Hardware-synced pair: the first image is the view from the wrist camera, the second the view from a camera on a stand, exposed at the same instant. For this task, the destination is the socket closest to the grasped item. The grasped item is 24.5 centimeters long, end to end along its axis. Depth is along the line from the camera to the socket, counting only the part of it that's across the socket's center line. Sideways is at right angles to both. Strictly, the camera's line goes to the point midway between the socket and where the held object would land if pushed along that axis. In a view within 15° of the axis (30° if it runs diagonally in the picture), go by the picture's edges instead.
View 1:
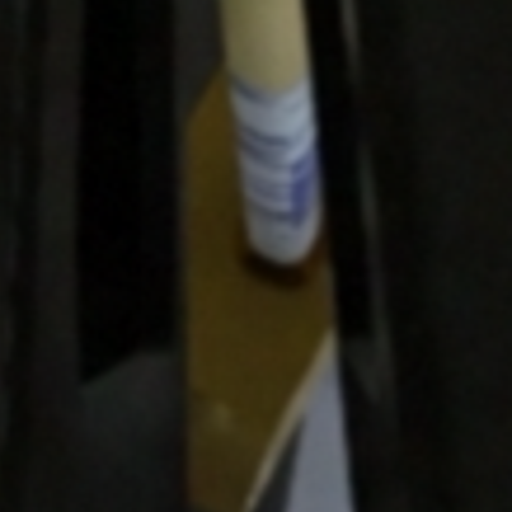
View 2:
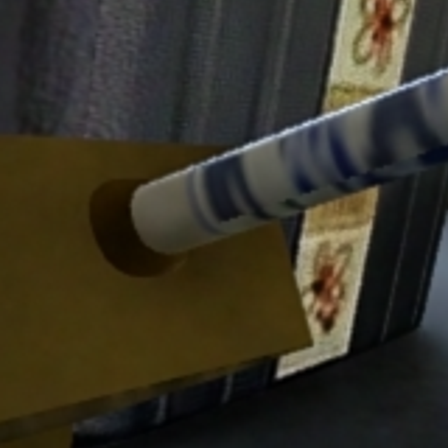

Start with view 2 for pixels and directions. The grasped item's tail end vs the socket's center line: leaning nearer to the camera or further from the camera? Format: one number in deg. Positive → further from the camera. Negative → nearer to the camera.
5
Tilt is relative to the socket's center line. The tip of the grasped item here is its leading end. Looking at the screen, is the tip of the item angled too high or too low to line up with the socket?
Too high
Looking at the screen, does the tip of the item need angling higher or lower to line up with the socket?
Lower
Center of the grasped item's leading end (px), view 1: (282, 228)
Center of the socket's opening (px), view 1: (281, 238)
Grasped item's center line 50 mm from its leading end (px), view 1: (274, 110)
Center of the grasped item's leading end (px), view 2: (158, 220)
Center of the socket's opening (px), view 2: (141, 227)
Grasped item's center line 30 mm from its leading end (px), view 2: (437, 120)
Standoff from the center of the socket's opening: 3 mm
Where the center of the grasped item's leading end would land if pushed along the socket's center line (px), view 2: (140, 229)
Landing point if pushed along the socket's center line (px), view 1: (281, 235)
